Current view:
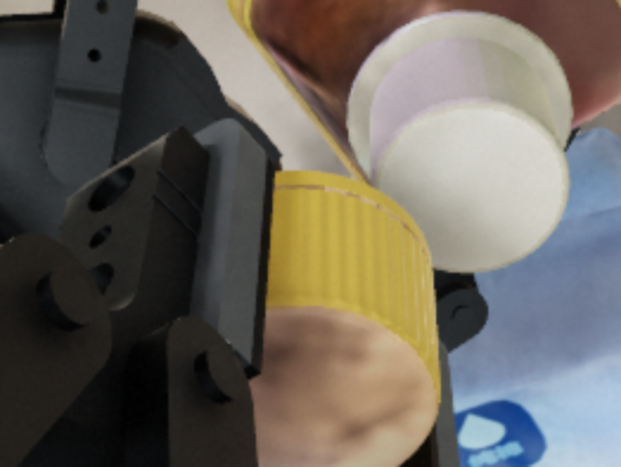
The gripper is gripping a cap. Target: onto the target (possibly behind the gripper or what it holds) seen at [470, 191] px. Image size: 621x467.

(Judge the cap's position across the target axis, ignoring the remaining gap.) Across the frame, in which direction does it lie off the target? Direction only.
left
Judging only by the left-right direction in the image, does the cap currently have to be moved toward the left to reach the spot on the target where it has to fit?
No
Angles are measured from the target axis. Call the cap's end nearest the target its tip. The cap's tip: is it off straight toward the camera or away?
Toward, by 10°.
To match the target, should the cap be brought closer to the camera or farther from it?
Closer
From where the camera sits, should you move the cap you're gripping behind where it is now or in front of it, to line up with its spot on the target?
In front
